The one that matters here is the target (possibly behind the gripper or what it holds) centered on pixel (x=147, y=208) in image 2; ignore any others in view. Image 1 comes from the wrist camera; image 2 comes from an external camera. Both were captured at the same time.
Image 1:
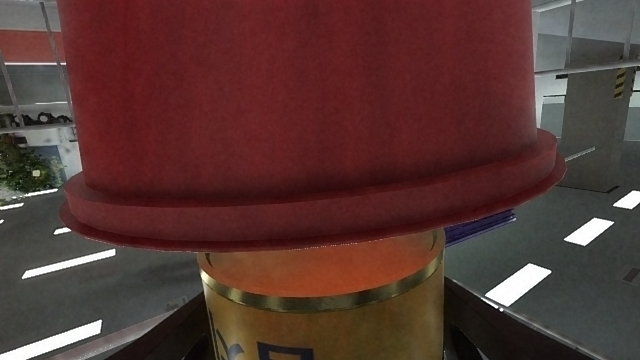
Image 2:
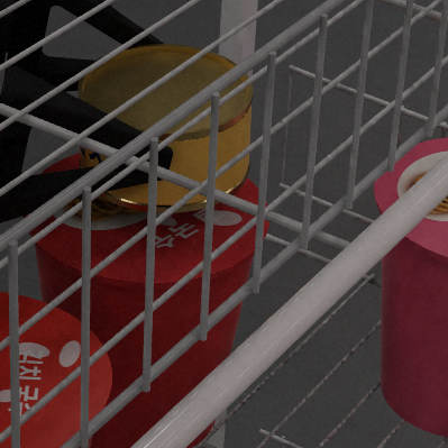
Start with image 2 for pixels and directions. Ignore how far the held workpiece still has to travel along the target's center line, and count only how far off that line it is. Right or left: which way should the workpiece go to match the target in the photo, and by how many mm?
Left, 6.9 mm
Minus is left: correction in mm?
-6.9 mm
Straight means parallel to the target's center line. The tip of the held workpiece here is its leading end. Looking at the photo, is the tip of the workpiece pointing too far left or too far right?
It's pointing too far right.
